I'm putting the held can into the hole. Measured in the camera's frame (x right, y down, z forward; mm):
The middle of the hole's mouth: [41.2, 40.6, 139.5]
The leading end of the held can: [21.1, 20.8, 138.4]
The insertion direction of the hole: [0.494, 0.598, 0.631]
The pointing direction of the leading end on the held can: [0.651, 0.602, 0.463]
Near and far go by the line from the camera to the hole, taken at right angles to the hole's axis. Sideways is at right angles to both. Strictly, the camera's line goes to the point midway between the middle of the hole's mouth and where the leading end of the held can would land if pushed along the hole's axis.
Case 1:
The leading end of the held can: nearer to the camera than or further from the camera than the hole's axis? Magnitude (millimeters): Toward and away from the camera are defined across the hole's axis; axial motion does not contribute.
further, 16.7 mm
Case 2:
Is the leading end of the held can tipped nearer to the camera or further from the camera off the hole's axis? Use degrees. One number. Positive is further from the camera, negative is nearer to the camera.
-11
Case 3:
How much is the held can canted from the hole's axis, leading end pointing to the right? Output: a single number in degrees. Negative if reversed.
7
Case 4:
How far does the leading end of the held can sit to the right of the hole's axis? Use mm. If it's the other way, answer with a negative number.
-3.9
